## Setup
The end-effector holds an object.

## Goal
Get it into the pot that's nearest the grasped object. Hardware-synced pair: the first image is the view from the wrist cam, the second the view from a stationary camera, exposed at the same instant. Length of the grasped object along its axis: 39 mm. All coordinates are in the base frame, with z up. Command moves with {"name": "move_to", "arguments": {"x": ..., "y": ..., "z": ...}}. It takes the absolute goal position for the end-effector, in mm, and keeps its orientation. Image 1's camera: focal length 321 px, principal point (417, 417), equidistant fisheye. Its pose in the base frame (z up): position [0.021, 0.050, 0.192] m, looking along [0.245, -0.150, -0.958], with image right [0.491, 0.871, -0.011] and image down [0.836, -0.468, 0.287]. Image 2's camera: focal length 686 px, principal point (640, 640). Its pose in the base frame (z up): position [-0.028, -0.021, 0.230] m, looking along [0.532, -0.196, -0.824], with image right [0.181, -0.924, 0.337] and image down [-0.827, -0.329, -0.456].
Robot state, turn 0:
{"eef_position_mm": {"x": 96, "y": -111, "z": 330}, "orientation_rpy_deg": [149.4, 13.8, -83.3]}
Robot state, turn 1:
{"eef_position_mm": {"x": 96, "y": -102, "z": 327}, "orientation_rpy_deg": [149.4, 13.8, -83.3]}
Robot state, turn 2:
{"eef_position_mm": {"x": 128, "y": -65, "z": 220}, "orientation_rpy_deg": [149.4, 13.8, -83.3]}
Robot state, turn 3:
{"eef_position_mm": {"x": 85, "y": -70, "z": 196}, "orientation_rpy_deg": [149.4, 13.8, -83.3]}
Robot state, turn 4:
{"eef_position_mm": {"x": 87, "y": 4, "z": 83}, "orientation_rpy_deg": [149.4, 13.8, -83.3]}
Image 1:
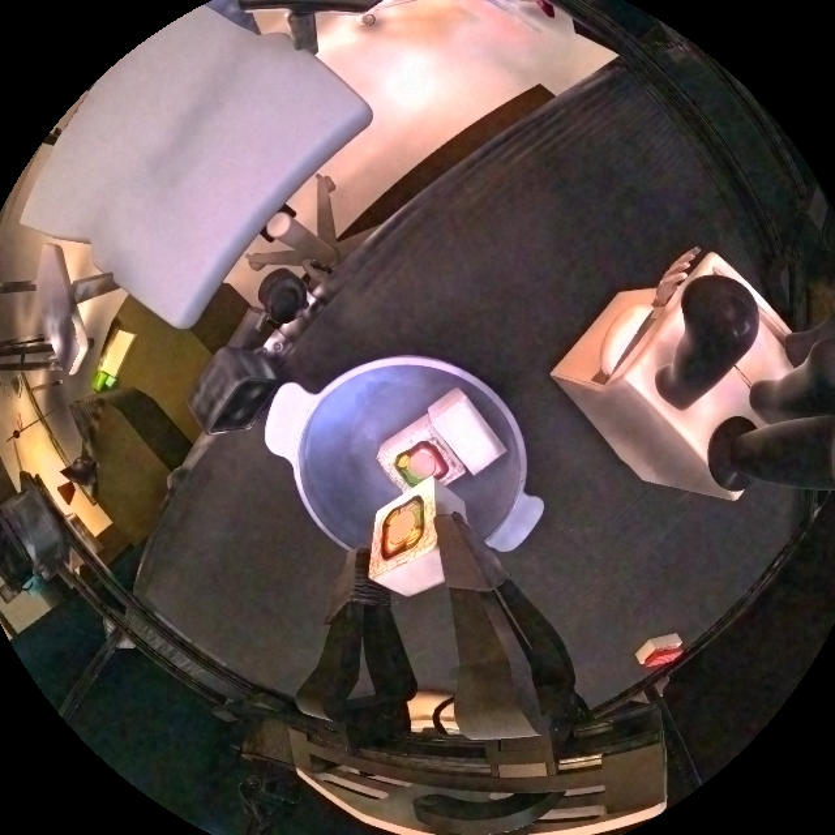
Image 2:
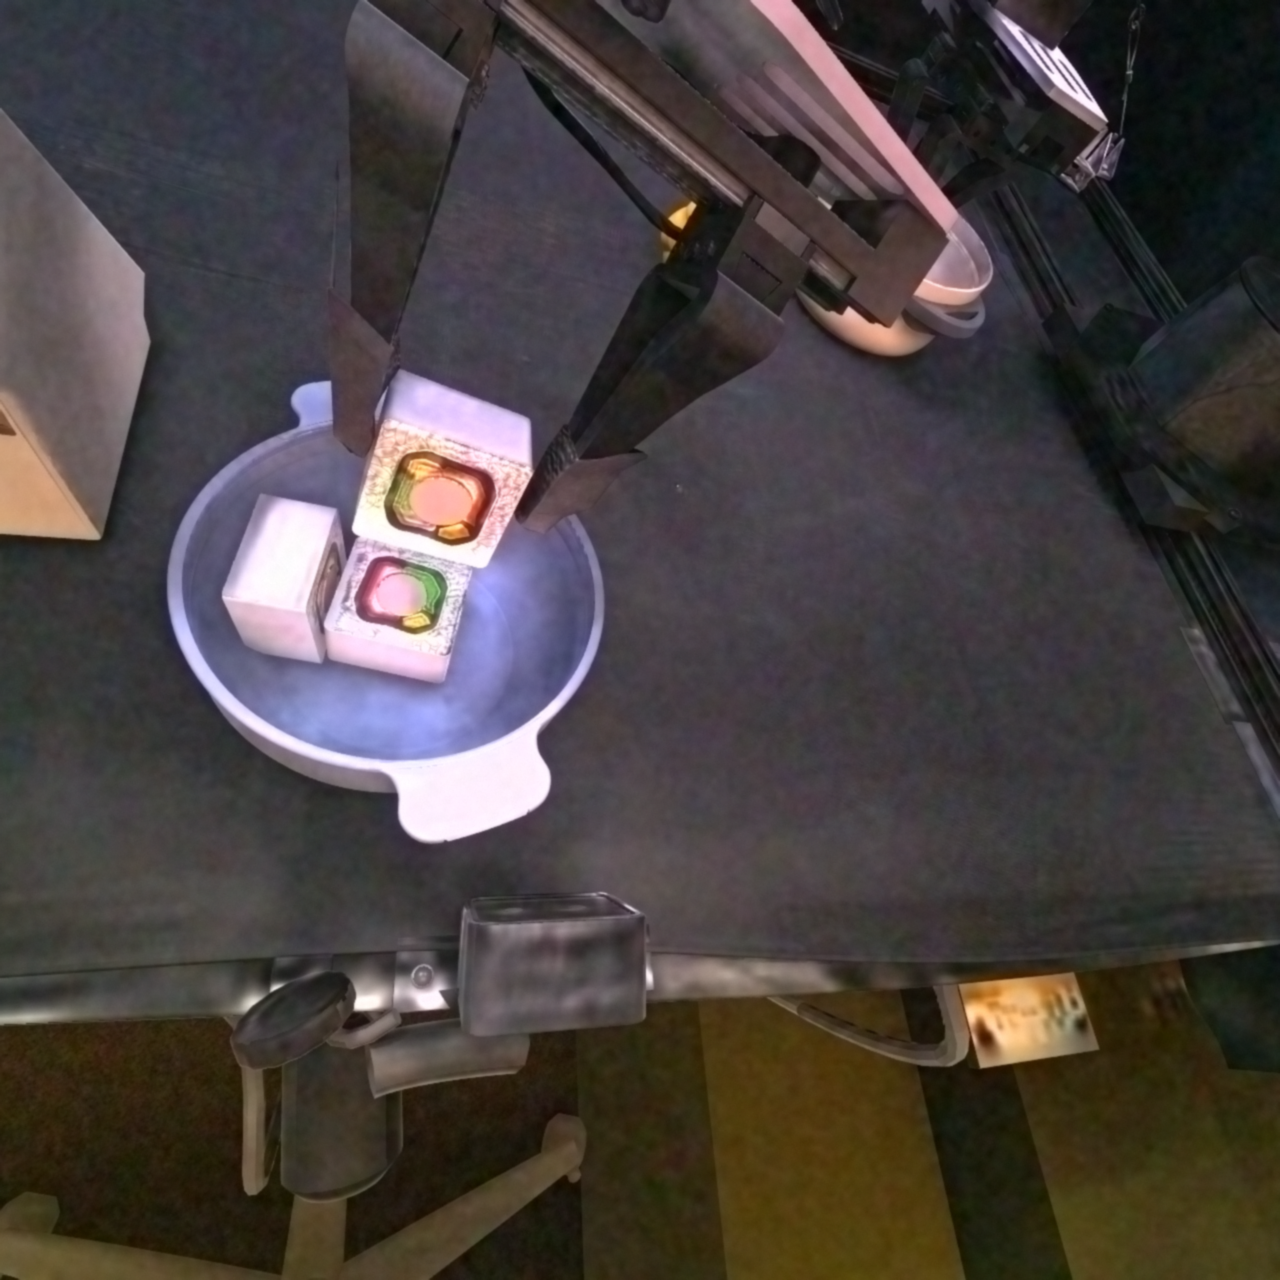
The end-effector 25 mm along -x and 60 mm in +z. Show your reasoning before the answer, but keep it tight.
Now at {"x": 87, "y": 4, "z": 83}
Move by {"x": -25, "y": 0, "z": 60}
x: 87 - 25 = 62
y: 4 + 0 = 4
z: 83 + 60 = 143
Answer: {"name": "move_to", "arguments": {"x": 62, "y": 4, "z": 143}}
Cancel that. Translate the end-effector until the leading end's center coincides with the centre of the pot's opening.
{"name": "move_to", "arguments": {"x": 77, "y": 3, "z": 73}}
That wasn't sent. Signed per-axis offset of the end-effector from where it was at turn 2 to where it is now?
{"x": -41, "y": 69, "z": -137}
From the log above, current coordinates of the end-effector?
{"x": 87, "y": 4, "z": 83}
